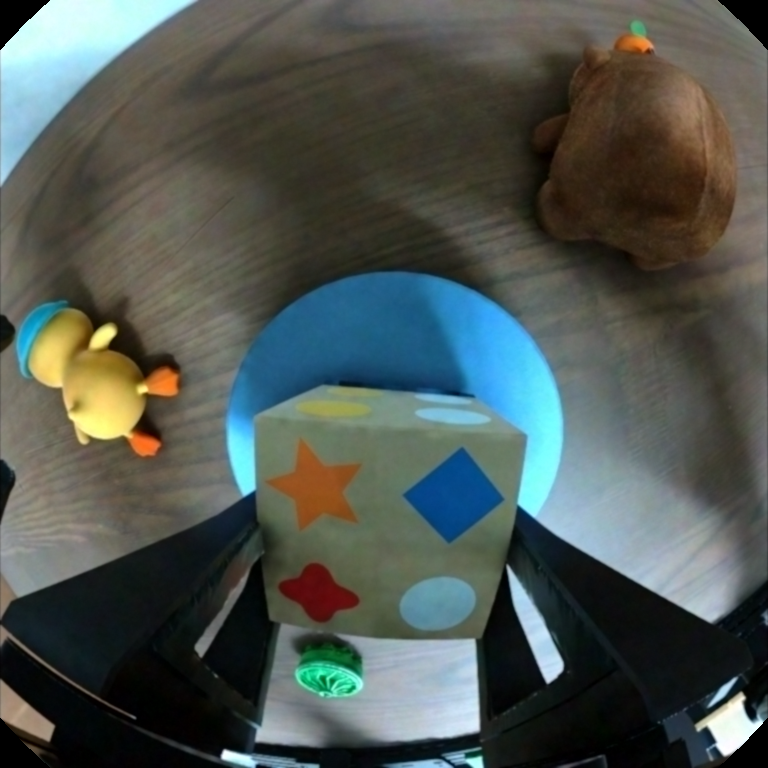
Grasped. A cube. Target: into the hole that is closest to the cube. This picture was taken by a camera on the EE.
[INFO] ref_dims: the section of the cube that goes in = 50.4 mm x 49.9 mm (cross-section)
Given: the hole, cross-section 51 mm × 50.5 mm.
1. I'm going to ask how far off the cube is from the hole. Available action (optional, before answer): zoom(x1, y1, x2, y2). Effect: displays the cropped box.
zoom(200, 300, 550, 650)
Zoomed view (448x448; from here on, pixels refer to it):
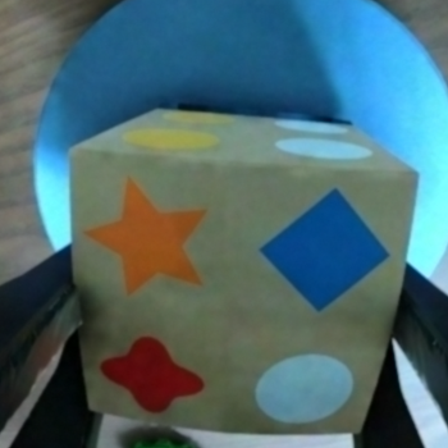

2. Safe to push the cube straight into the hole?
No. Swing the cube's tail end 6 degrees further from the camera, pivoting on its leading end. Move the cube 0.6 mm further from the camera. Then guide it straight in.
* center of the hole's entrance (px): [246, 203]
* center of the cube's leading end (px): [245, 212]
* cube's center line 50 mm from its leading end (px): [234, 324]
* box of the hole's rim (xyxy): [150, 98, 356, 288]
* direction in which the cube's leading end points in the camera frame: [0.05, -0.11, 0.99]

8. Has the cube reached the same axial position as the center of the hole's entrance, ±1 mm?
no
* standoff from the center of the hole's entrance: 7.1 mm
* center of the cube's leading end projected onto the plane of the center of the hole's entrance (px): [246, 201]
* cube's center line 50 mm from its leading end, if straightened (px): [234, 349]
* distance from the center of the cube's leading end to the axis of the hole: 0.6 mm
